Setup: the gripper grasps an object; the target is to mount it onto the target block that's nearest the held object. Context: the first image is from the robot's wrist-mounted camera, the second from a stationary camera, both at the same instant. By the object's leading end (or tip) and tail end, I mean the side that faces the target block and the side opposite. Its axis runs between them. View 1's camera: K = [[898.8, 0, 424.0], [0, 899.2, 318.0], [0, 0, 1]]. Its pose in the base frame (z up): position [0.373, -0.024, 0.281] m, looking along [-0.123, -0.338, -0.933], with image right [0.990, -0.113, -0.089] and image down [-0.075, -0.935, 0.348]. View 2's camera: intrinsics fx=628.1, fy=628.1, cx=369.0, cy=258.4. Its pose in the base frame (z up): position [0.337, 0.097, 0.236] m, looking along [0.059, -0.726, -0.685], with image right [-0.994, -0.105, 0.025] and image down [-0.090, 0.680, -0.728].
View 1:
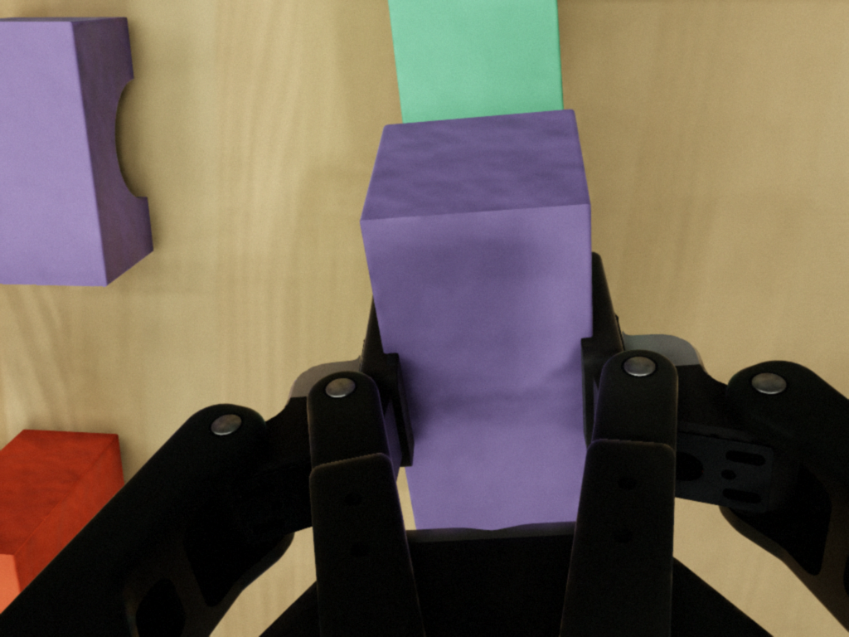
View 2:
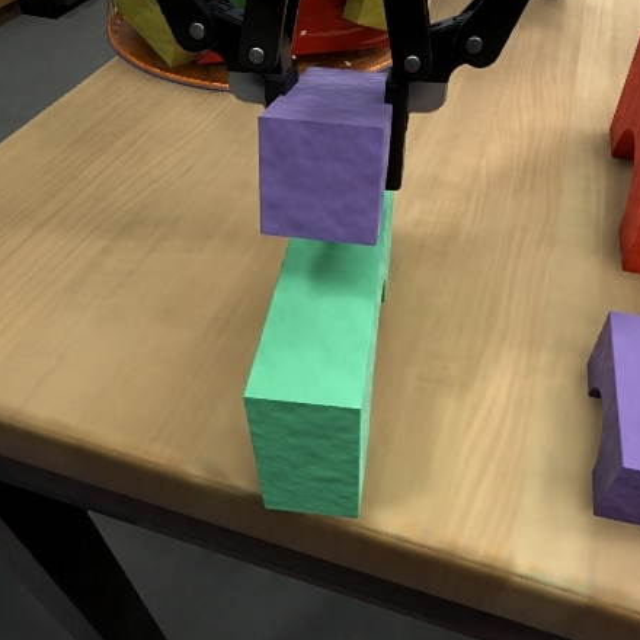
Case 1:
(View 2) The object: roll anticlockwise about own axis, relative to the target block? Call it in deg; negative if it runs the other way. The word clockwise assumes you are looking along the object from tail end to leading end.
-1
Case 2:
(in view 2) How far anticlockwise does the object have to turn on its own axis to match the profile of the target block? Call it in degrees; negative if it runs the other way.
1
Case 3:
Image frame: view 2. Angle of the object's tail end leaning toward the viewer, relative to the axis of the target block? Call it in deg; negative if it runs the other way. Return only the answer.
-15
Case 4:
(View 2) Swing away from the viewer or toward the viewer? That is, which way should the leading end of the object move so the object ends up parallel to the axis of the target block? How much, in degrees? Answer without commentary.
Away, 15 deg
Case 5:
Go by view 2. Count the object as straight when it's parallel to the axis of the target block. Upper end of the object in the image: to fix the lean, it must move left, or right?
left
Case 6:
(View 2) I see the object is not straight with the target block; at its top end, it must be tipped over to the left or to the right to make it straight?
It must be tipped to the left.
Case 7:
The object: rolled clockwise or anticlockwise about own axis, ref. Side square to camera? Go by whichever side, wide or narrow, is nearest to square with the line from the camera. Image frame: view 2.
Clockwise
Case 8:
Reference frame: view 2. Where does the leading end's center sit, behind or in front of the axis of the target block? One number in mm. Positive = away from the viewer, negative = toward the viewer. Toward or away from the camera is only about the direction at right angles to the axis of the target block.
0.1
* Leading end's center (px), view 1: [492, 279]
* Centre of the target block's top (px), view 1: [494, 250]
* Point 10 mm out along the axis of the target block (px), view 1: [493, 263]
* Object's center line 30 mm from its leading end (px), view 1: [491, 366]
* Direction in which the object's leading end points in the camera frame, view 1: [0.07, -0.58, 0.81]
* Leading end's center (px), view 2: [336, 195]
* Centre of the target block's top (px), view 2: [336, 240]
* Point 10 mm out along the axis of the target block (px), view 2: [336, 220]
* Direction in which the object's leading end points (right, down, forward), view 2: [-0.06, 0.88, 0.47]
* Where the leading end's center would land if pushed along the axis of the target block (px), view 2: [336, 240]
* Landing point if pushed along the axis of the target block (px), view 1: [493, 251]
